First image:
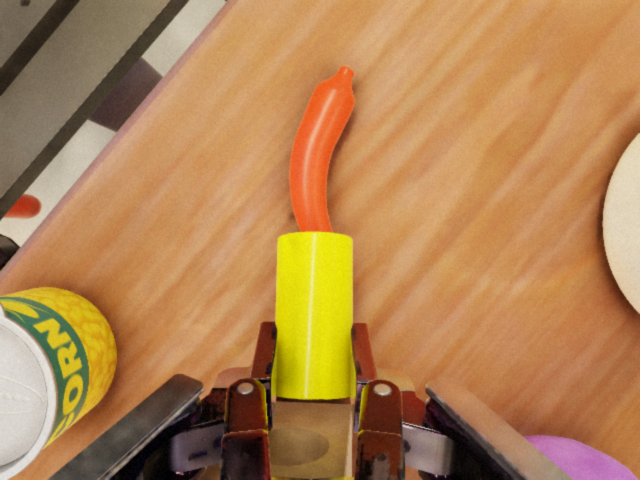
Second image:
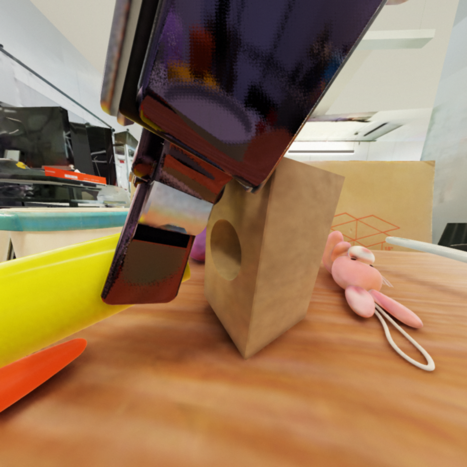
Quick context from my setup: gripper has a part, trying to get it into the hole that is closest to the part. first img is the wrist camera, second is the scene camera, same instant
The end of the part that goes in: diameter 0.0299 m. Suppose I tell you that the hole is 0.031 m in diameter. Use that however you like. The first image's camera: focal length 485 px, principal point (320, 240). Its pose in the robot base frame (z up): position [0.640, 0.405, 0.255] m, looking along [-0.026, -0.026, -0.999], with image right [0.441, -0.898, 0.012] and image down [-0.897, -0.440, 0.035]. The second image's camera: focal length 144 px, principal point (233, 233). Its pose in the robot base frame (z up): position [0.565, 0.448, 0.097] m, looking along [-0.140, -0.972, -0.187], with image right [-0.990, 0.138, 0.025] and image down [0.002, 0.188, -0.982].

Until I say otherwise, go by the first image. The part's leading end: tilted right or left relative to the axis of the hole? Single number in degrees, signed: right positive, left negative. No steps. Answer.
-0.9
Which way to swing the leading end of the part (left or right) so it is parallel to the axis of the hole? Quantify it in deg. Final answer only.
0.9° right
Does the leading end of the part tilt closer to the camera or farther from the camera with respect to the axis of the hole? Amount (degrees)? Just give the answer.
12.7° closer
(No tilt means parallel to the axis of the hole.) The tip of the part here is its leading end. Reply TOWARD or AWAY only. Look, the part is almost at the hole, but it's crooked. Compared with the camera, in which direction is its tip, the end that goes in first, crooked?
TOWARD
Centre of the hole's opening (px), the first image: (288, 445)
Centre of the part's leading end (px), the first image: (313, 394)
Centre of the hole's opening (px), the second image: (223, 249)
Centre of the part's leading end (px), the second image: (179, 249)
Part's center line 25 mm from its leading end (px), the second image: (116, 271)
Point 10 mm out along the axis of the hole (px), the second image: (204, 252)
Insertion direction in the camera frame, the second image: [0.83, -0.08, 0.55]
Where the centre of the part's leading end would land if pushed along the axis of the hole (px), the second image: (215, 244)
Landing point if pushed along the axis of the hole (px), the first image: (312, 445)
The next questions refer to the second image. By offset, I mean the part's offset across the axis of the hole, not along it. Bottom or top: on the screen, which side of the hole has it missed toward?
top
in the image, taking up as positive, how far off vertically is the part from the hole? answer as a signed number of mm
+3.2 mm
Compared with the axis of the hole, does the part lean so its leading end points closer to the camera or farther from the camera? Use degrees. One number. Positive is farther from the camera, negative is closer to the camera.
-4.6
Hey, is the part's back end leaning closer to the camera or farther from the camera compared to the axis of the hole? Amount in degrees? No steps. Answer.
4.6° farther
